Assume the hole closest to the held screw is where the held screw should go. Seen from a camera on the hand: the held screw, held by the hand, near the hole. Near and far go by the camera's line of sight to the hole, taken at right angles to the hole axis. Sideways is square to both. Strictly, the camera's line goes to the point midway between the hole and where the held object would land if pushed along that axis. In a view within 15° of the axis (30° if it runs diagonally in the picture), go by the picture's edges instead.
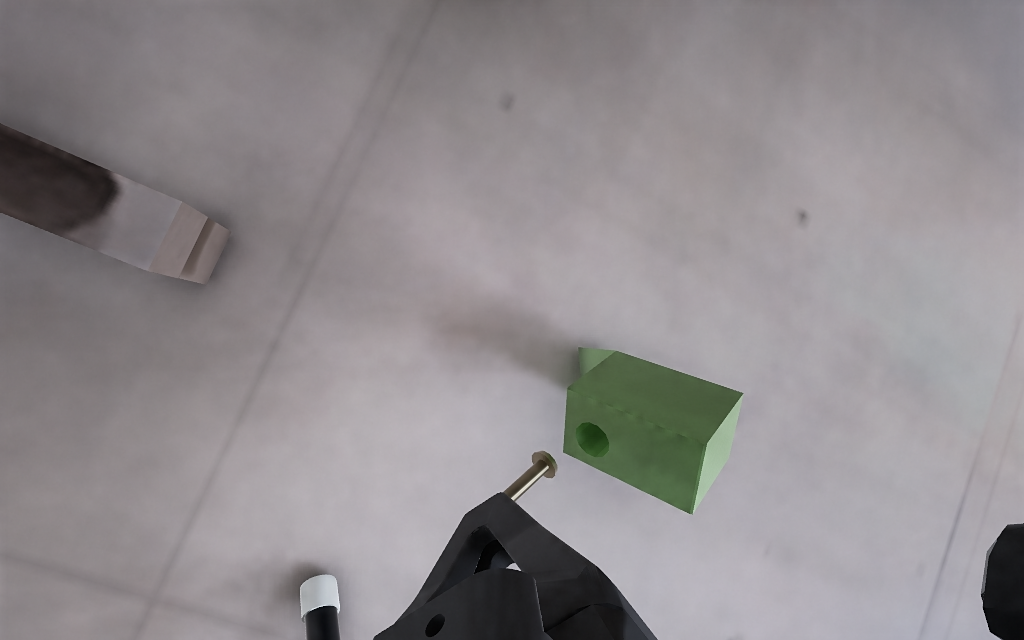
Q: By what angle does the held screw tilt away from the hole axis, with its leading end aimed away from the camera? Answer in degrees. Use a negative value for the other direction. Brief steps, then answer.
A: Leading end at (548, 460)
10 mm back along its center line: (529, 477)
If it were straight, that would be at (531, 475)
The difference has a component of 2.7 px away from the camera
At about 1.92 px/mm, that's 2.7 / 1.92 = 1.4 mm
Its back end leans asin(1.4 / 10) = 8° that way, so its leading end points toward the camera
=> -8
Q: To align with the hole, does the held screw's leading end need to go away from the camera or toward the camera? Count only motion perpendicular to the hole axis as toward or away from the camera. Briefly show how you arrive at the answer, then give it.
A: Leading end at (548, 460), hole at (592, 439)
Gap along the axis ≈ 12.8 mm
Pushed straight in, it lands at (569, 441)
Its miss has a component of 18.1 px away from the camera
Scale that way ≈ 2.01 px/mm
Offset = 18.1 / 2.01 = 9.0 mm
=> toward
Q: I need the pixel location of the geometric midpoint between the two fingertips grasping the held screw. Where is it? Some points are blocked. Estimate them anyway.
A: (492, 513)
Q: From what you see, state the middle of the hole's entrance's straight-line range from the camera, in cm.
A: 18.6 cm
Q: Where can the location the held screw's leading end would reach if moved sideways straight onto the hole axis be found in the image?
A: (571, 458)
